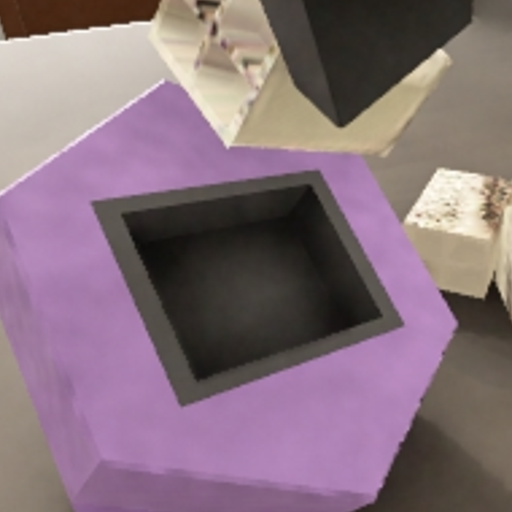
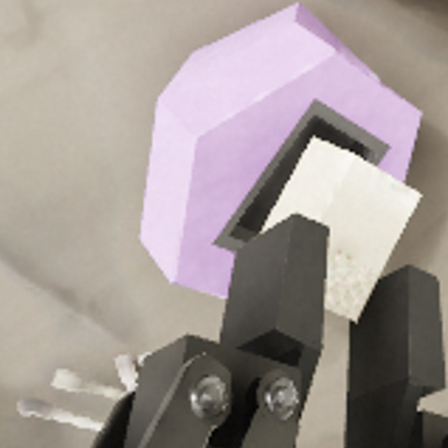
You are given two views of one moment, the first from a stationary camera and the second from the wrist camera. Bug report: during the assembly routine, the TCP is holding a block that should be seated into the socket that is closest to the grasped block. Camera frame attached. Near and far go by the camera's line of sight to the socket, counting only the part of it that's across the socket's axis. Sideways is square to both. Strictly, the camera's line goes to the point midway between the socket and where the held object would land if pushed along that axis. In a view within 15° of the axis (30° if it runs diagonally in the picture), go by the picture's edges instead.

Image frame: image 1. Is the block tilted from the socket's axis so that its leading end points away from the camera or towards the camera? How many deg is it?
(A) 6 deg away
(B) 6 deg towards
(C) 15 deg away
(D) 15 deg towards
D

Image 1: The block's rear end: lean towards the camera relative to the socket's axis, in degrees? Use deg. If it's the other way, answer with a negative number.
-15

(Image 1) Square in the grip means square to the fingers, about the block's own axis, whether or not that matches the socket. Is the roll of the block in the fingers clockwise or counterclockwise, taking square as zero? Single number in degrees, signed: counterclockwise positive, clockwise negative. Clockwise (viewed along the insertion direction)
-1

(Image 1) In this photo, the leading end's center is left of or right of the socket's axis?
Left

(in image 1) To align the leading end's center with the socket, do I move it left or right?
Right

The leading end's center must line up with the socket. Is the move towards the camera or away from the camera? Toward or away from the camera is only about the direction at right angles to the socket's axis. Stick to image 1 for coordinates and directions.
Towards

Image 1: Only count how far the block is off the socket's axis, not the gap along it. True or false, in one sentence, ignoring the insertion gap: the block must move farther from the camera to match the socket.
False, it must not move farther from the camera.
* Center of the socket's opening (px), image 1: (261, 269)
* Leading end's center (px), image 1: (274, 102)
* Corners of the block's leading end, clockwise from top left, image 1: (147, 36), (308, 68), (384, 158), (228, 148)
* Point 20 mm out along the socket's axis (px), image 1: (335, 172)
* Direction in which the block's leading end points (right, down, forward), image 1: [-0.50, 0.64, 0.58]
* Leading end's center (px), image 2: (314, 216)
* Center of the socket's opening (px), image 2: (307, 192)
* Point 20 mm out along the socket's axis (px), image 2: (363, 244)
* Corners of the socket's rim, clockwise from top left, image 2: (313, 114), (378, 153), (301, 263), (228, 235)
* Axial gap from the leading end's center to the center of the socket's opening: 0.0168 m
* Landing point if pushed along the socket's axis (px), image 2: (268, 171)
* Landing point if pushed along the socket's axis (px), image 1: (224, 190)
